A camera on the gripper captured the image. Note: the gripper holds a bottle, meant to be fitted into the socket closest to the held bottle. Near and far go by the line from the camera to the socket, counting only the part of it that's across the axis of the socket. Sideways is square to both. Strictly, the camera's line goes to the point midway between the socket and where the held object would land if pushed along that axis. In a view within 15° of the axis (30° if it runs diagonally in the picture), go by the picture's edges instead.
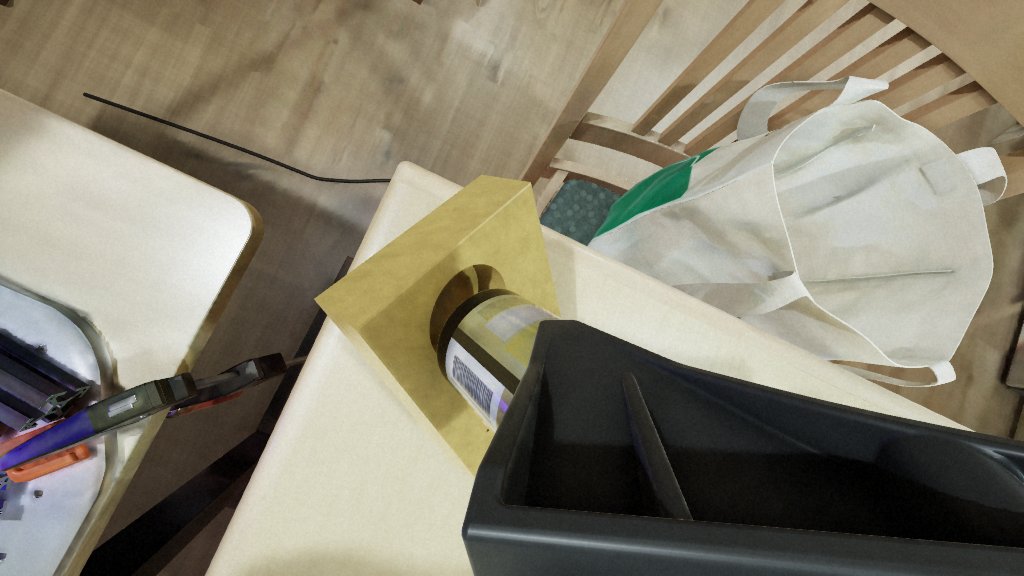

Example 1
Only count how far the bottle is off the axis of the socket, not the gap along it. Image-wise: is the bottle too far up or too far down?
Too far down
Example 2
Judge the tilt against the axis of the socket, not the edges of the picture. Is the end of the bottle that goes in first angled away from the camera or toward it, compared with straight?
away
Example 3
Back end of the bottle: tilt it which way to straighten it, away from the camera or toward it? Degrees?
Away from the camera, 13°
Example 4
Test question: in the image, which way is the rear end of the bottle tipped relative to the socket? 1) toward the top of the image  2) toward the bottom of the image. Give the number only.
2
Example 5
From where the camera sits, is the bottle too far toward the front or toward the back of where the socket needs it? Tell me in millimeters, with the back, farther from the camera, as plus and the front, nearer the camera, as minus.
-1 mm
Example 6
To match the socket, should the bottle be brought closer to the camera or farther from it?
Farther
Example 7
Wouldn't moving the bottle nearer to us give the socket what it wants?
No
